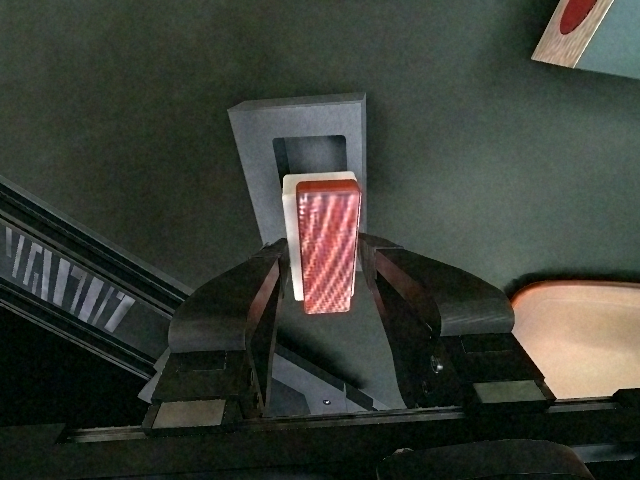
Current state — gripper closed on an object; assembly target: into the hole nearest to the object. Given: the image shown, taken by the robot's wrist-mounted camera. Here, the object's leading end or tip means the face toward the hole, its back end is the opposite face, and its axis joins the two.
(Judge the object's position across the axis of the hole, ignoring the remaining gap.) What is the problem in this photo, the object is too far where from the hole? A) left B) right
B
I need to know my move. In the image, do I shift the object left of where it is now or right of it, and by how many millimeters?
Left of it, 8.0 mm
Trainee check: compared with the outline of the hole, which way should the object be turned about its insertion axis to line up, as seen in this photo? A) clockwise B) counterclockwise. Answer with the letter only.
B
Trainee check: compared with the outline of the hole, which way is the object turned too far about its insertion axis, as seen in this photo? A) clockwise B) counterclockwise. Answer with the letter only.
A
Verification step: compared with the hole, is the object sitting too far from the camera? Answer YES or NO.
YES
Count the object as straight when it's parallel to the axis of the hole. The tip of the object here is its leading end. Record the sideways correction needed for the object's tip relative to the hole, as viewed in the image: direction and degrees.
Right, 16°
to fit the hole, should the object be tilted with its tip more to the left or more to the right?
right
